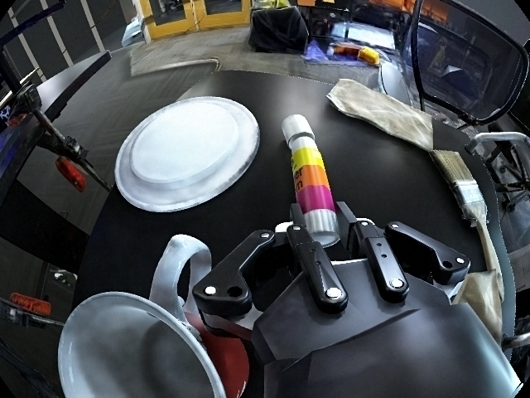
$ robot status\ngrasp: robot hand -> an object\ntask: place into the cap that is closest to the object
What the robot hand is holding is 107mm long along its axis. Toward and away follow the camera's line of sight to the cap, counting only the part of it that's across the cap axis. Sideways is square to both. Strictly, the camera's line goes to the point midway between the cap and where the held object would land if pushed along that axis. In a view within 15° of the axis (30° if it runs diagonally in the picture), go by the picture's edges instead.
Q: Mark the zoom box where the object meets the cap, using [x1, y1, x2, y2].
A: [240, 110, 370, 240]
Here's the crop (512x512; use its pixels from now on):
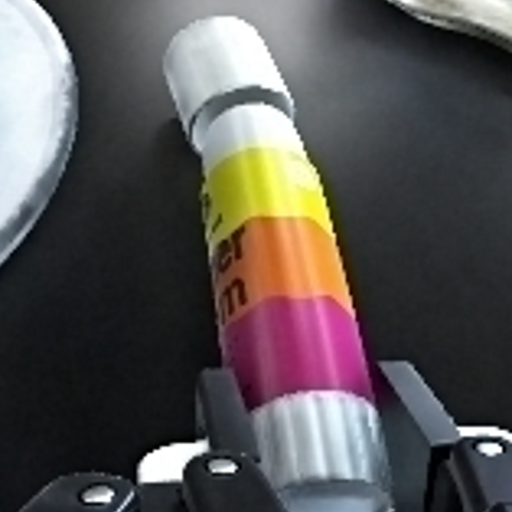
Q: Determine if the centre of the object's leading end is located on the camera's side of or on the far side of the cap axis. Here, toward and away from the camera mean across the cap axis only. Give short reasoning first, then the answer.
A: Leading end at [249, 138], cap at [241, 124]
Gap along the axis ≈ 8.2 mm
Pushed straight in, it lands at [240, 117]
Its miss has a component of 7.5 px towards the camera
Scale that way ≈ 2.5 px/mm
Offset = 7.5 / 2.5 = 3.0 mm
Answer: camera's side
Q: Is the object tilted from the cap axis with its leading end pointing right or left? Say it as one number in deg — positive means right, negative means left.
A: 7
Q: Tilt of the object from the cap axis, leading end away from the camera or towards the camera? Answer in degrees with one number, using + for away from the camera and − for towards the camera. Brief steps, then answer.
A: If it were straight, the object would be seen about 49° from end-on
It's seen about 40° from end-on
Its tail end leans 49 - 40 = 9° towards the camera, so its leading end points away from the camera
Answer: 9
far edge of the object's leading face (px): [261, 170]
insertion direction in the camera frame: [-0.19, -0.84, 0.51]
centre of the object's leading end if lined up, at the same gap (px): [250, 146]
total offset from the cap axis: 3.0 mm
